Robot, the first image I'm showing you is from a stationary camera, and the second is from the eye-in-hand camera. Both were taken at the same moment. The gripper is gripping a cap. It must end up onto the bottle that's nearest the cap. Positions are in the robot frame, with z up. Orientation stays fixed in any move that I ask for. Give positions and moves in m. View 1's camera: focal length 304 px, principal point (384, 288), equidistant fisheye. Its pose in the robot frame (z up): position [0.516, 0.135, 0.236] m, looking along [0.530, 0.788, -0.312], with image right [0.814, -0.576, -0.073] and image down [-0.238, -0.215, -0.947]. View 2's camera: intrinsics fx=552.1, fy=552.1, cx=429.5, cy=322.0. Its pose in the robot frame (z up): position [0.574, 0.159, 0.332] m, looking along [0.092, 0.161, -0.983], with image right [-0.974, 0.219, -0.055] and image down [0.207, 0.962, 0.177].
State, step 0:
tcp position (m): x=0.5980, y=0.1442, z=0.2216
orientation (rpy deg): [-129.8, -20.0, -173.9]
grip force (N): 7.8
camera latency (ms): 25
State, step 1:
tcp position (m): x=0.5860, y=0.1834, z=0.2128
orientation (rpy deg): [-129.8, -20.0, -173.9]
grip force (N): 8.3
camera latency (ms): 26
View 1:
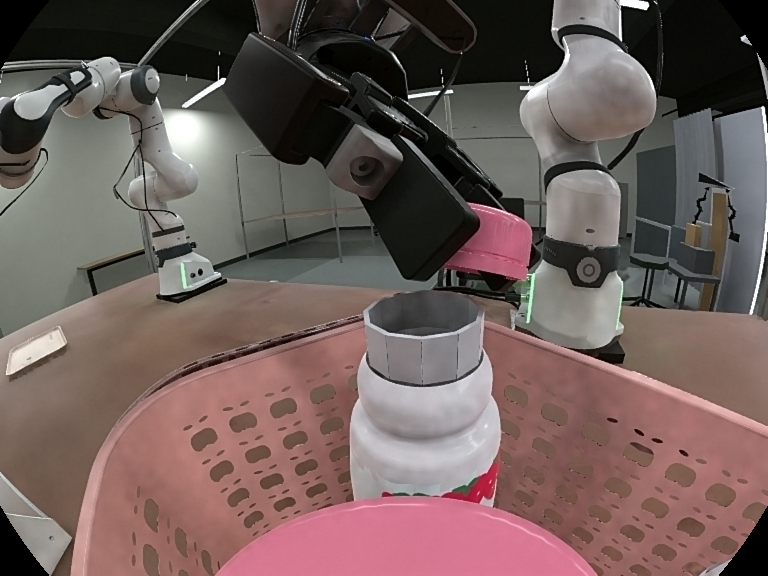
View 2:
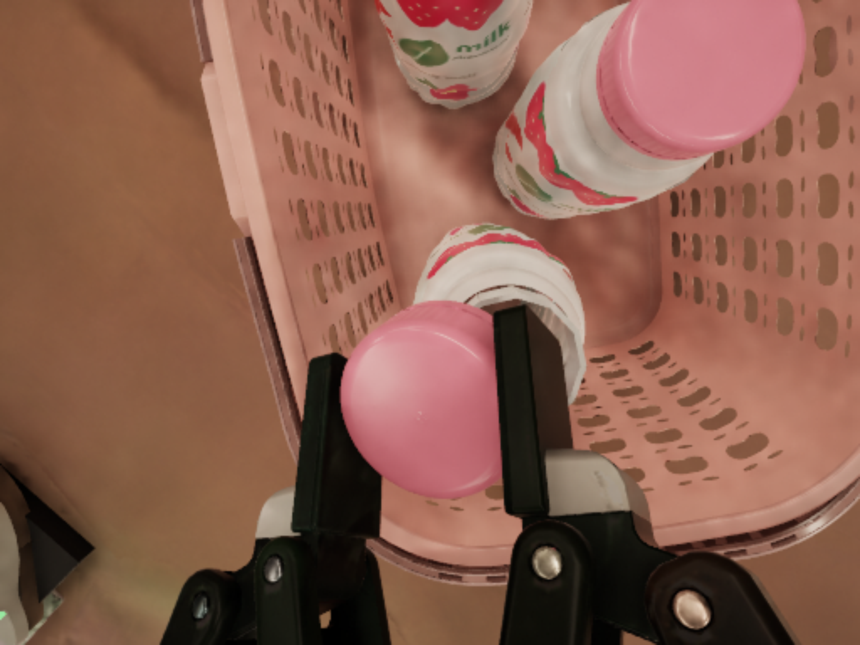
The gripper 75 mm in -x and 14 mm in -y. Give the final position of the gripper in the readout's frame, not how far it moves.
x=0.5110, y=0.1694, z=0.2128

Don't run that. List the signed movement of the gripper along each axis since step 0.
x=-0.0120, y=0.0392, z=-0.0088

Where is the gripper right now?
x=0.5860, y=0.1834, z=0.2128
